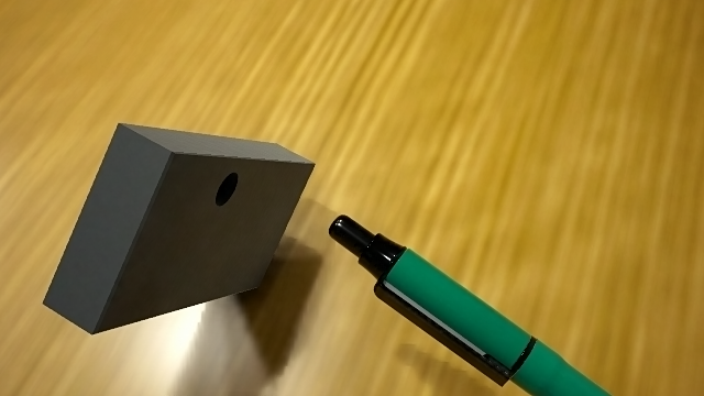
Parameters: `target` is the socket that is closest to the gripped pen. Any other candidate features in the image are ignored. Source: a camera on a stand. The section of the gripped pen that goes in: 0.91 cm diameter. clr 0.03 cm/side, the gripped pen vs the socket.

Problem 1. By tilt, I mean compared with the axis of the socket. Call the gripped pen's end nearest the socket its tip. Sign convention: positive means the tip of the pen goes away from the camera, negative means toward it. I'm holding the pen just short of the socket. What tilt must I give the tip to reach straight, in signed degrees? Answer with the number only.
7

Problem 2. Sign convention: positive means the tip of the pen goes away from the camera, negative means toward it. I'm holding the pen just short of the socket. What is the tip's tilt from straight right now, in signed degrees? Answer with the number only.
-7

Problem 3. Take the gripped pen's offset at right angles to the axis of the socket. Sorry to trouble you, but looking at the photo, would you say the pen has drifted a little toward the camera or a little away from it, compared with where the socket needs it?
toward

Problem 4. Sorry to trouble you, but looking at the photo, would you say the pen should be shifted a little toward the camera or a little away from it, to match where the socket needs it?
away
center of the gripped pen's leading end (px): (333, 222)
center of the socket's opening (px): (226, 189)
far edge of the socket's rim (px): (233, 192)
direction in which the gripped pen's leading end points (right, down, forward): [-0.81, -0.57, 0.15]
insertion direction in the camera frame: [-0.86, -0.45, 0.26]
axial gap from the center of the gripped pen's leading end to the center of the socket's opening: 29.8 mm
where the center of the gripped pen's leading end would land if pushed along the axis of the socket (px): (232, 168)
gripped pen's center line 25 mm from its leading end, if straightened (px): (424, 270)
